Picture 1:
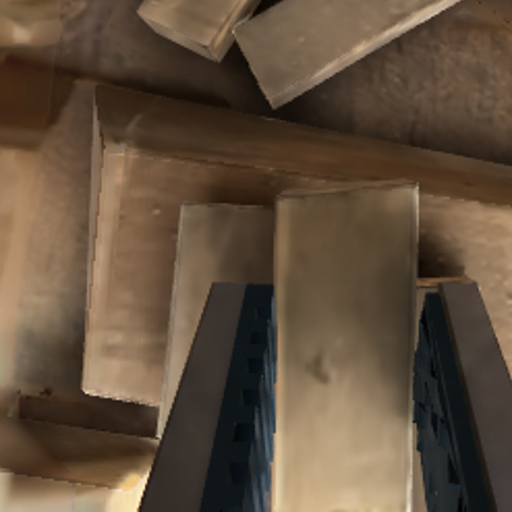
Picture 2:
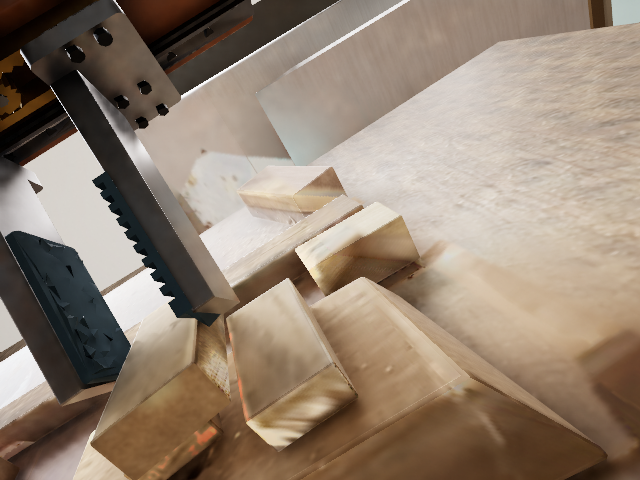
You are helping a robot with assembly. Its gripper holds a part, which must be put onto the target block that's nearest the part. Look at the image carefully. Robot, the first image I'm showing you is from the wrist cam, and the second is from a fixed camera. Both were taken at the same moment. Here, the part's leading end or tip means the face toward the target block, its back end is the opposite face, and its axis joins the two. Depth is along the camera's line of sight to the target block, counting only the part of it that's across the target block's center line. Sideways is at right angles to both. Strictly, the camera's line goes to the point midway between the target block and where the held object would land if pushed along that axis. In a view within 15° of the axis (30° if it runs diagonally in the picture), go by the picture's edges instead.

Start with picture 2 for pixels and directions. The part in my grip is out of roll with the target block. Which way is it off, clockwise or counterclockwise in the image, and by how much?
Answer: Counterclockwise, by 2°.
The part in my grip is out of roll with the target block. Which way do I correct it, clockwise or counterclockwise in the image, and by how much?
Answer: Clockwise, by 2°.
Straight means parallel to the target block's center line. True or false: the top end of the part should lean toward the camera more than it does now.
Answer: True
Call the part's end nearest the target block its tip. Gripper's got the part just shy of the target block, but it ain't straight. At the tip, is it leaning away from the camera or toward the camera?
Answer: Toward
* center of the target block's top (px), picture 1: (231, 319)
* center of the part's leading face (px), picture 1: (342, 324)
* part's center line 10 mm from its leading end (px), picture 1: (343, 346)
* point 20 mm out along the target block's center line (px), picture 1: (202, 344)
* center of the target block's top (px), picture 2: (270, 336)
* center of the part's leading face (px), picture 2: (192, 370)
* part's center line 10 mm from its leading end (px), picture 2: (167, 344)
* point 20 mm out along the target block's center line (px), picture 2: (229, 286)
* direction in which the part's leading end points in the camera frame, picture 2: [0.52, 0.79, 0.34]
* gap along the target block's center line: 5.6 mm
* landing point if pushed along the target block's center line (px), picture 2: (205, 382)
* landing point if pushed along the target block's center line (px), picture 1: (342, 318)
